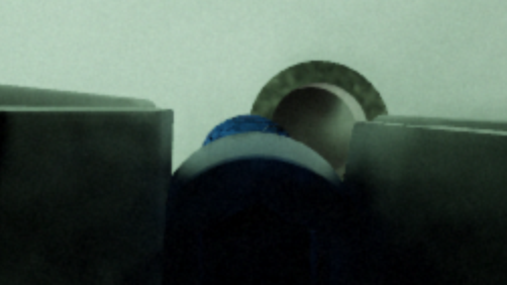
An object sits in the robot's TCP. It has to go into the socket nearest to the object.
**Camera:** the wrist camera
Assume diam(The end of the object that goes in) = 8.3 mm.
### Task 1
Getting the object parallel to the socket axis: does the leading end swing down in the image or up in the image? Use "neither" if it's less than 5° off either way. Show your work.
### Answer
Leading end at (248,163)
20 mm back along its center line: (252,227)
If it were straight, that would be at (251,171)
The difference has a component of 55.9 px down in the image
At about 15.96 px/mm, that's 55.9 / 15.96 = 3.5 mm
Its back end leans asin(3.5 / 20) = 10° that way, so its leading end points up in the image
Answer: Down
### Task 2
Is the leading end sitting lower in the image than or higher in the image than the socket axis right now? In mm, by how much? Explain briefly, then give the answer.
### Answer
Leading end at (248,163), socket at (319,131)
Gap along the axis ≈ 9.2 mm
Pushed straight in, it lands at (246,160)
Its miss has a component of 28.6 px down in the image
Scale that way ≈ 11.19 px/mm
Offset = 28.6 / 11.19 = 2.6 mm
Answer: Lower, 2.6 mm
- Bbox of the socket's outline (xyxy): [269, 82, 368, 181]
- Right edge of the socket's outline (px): (369,131)
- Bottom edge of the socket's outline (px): (319,181)
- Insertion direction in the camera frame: [0.05, 0.09, 0.99]
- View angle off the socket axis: 4°
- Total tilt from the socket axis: 10°
